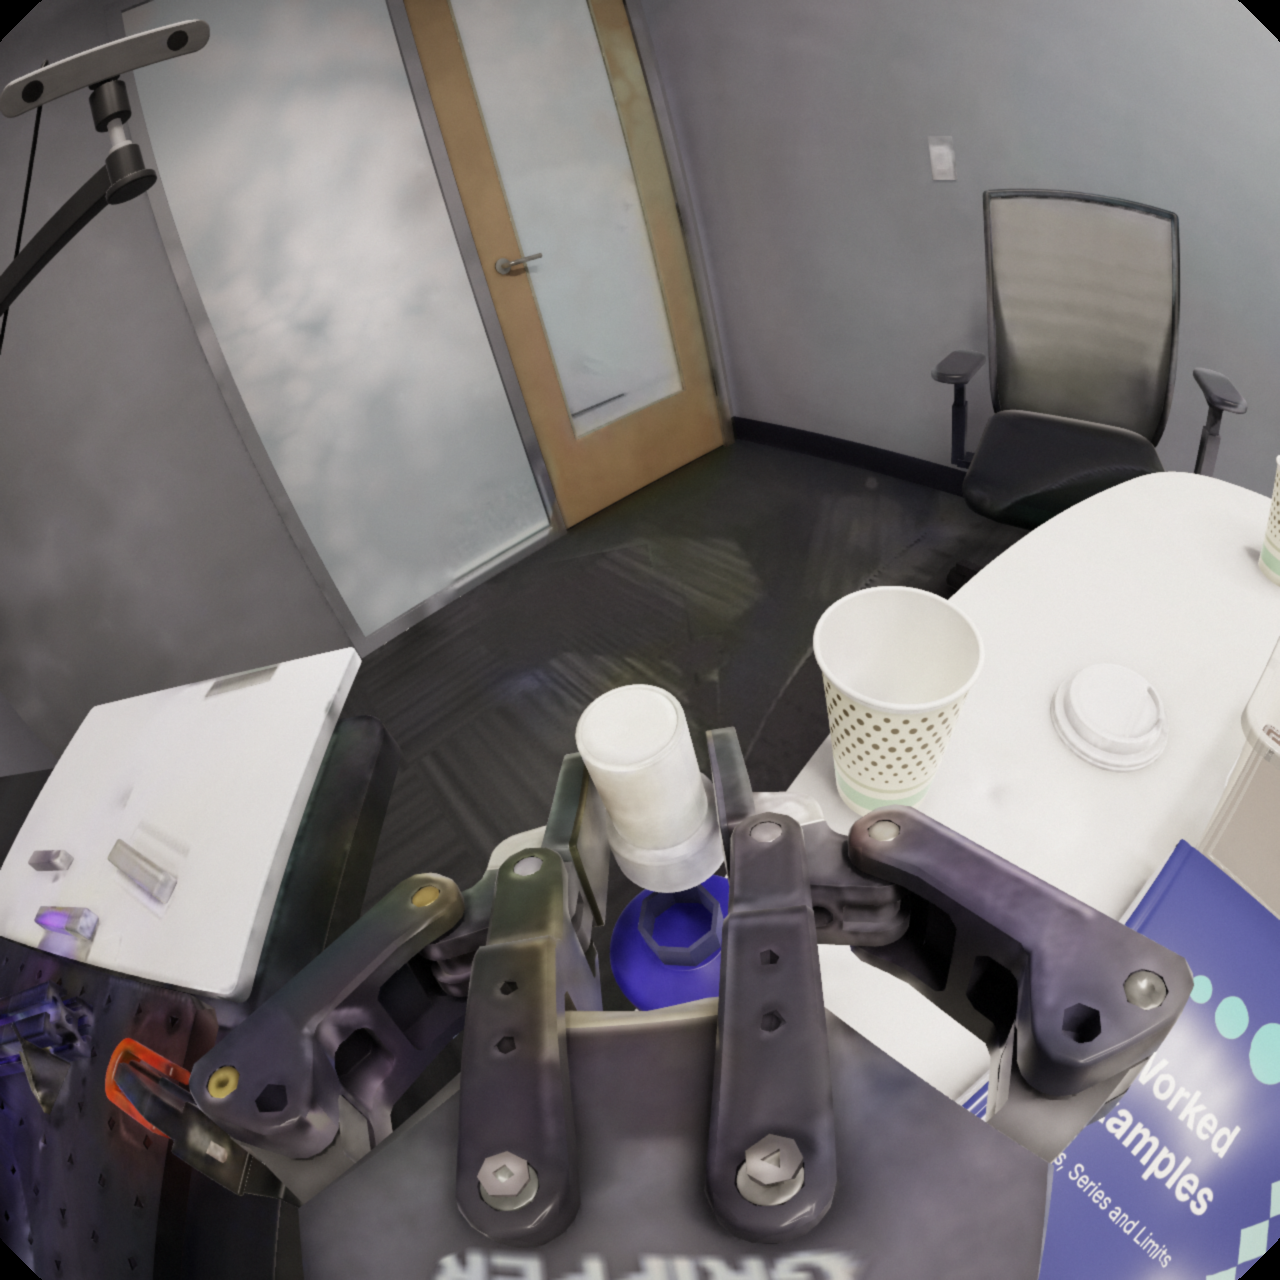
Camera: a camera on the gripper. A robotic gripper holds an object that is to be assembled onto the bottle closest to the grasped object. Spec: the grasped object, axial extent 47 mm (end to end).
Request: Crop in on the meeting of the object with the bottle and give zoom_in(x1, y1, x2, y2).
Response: zoom_in(490, 670, 900, 1080)
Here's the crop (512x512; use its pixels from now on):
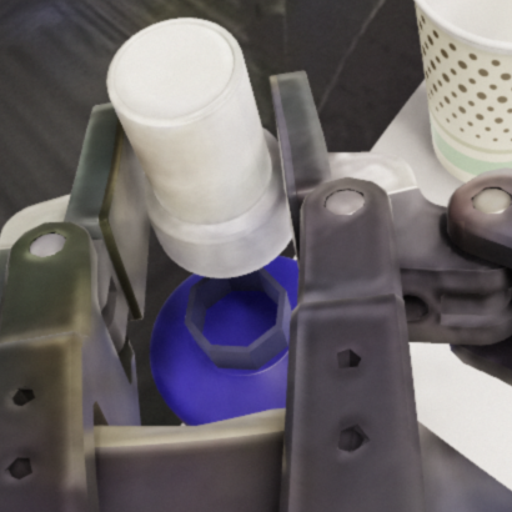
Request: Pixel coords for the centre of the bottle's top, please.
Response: [235, 307]
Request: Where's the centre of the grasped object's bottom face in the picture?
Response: [226, 213]
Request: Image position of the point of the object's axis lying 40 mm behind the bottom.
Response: [183, 94]
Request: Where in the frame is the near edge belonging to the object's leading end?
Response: [250, 274]
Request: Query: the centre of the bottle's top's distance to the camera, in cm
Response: 17.1 cm
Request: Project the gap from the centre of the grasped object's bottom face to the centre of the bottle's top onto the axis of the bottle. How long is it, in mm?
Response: 26 mm
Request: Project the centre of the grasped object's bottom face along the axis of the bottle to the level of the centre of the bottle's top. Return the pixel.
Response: [247, 270]
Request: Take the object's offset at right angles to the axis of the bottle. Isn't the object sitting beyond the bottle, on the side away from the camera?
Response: Yes
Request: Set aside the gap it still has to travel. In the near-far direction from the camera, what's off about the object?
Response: It's too far from the camera.
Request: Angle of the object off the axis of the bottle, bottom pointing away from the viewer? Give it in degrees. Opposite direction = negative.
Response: 3
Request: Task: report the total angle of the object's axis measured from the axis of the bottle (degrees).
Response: 3°
